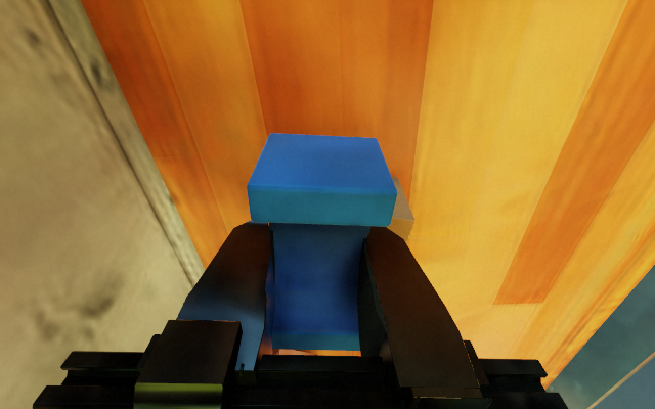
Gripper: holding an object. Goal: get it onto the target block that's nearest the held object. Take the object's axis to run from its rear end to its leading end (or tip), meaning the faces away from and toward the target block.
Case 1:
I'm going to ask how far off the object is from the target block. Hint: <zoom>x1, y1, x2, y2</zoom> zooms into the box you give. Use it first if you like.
<zoom>100, 10, 470, 380</zoom>
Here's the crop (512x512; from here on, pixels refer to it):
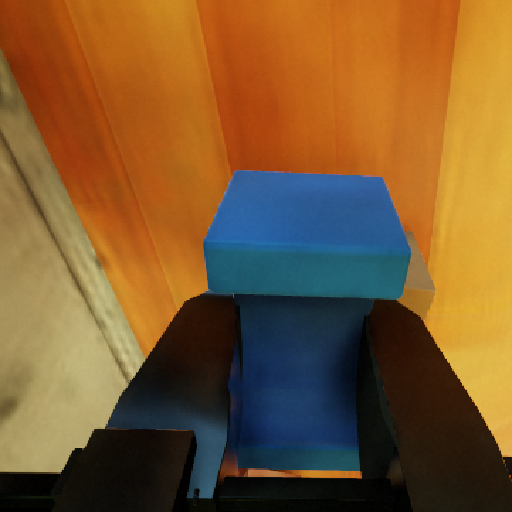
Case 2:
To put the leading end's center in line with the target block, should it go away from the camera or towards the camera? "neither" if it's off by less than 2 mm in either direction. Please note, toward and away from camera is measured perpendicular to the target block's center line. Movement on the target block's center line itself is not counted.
Away
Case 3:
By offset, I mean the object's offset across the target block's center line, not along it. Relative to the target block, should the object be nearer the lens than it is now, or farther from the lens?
Farther
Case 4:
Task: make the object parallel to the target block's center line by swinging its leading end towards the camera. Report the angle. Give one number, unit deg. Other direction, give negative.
1
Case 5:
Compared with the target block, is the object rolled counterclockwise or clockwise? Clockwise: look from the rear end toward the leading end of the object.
Counterclockwise
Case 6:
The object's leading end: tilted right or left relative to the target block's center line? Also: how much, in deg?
Left, 1 degree
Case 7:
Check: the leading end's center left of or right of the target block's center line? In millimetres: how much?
Left, 15.7 mm
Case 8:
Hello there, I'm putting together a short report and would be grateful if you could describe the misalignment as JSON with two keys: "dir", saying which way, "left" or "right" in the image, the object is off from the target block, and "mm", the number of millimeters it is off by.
{"dir": "left", "mm": 15.7}
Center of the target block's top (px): (368, 327)
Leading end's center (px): (304, 290)
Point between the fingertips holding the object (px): (302, 330)
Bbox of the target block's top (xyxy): [307, 277, 439, 368]
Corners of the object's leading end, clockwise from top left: (234, 167), (384, 174), (352, 375), (247, 372)
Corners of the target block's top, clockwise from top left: (323, 277), (439, 290), (406, 368), (307, 359)
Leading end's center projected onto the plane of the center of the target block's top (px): (304, 283)
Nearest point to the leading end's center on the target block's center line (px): (369, 334)
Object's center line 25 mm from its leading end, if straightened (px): (300, 373)
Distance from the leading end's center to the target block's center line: 22.5 mm
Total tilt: 1 degree
